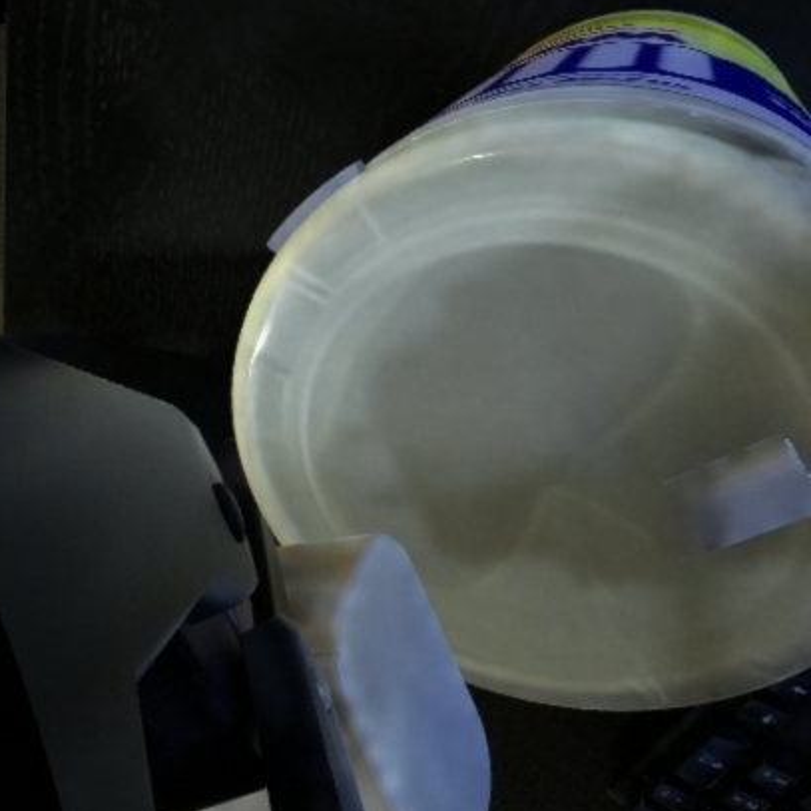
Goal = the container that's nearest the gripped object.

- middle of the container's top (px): (520, 461)
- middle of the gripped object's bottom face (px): (310, 642)
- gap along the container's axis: 36.3 mm
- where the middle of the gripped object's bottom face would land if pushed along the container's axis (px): (380, 511)

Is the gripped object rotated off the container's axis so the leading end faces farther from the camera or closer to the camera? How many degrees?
farther, 0.7°

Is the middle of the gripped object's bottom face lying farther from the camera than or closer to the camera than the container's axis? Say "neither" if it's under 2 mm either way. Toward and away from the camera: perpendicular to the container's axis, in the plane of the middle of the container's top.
farther

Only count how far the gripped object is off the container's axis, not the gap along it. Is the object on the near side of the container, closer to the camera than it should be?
No
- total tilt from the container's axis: 1.1°
